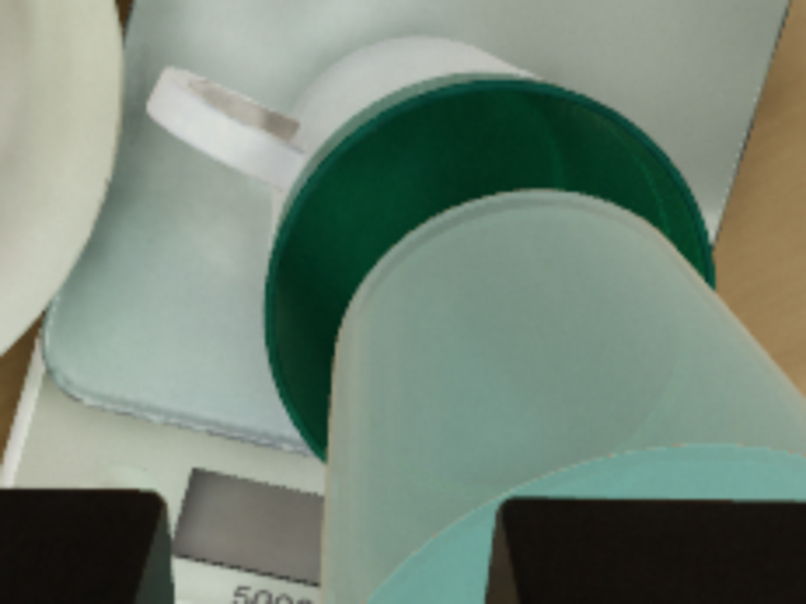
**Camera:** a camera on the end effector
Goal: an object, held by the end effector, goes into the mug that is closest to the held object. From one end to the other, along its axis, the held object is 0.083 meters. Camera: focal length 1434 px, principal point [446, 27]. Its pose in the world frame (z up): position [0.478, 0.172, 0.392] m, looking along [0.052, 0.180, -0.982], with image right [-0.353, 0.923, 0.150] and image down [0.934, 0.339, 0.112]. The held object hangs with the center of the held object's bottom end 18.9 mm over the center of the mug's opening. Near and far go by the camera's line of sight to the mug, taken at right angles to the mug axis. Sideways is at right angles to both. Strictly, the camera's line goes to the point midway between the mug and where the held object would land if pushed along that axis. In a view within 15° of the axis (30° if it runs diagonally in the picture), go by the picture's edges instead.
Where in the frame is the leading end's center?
[518, 347]
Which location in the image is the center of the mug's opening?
[495, 308]
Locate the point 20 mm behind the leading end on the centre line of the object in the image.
[548, 433]
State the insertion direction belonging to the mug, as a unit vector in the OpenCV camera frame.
[-0.15, -0.11, 0.98]
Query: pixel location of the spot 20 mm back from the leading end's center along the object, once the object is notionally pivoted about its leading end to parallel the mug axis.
[547, 396]
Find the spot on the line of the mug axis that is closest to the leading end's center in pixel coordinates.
[519, 346]
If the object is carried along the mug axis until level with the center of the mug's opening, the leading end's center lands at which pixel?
[495, 309]
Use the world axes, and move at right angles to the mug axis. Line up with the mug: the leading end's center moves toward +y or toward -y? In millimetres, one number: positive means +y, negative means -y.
0.0
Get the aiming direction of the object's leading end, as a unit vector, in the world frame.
[-0.26, -0.11, -0.96]
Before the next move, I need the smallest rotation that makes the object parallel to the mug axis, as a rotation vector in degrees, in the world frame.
[7, -15, 0]
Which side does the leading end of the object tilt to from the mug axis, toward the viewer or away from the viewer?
toward
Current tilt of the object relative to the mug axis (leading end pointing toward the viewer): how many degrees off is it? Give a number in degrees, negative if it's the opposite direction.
15
